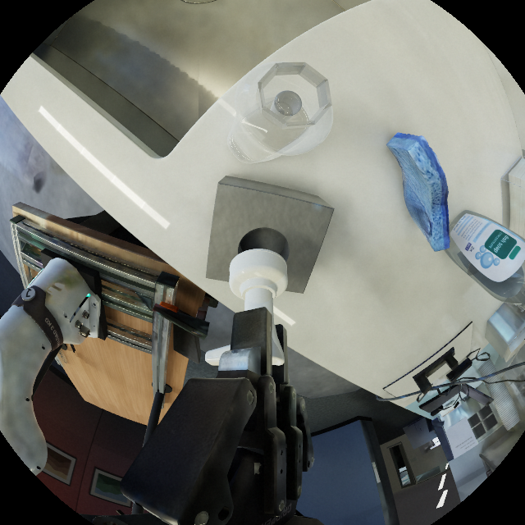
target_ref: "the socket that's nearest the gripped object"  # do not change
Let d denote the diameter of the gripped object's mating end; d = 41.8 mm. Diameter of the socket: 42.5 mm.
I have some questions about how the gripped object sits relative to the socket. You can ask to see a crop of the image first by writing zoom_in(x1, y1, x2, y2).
zoom_in(180, 200, 320, 340)
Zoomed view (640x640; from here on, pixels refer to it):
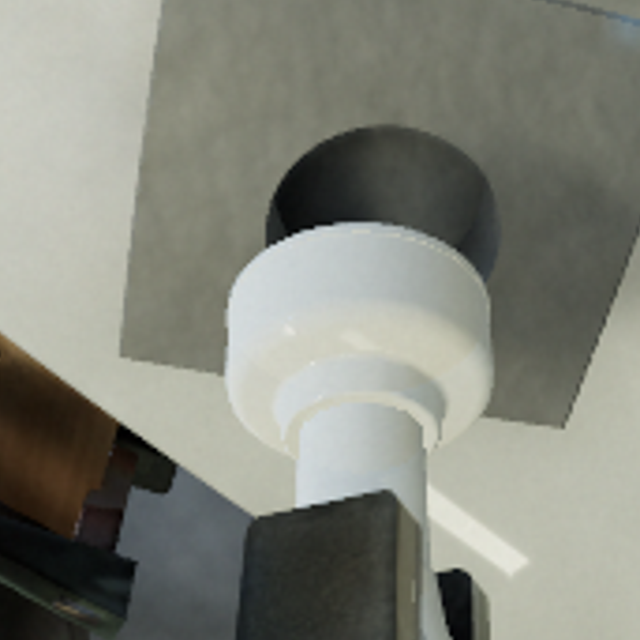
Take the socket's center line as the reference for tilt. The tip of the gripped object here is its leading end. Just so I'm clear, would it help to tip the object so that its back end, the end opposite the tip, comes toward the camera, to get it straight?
Yes
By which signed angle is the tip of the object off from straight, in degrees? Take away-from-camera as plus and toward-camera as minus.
-18°
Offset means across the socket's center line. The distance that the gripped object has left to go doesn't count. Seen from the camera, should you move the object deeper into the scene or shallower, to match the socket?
Shallower
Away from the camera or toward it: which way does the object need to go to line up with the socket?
toward
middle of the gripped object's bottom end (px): (358, 317)
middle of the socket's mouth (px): (383, 237)
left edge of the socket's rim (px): (266, 245)
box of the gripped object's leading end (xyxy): [229, 221, 488, 396]
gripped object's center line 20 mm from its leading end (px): (361, 420)
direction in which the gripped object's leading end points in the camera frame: [-0.03, -0.73, 0.68]
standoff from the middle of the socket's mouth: 23.1 mm
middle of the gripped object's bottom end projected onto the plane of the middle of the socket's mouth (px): (356, 250)
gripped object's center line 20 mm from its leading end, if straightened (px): (361, 390)
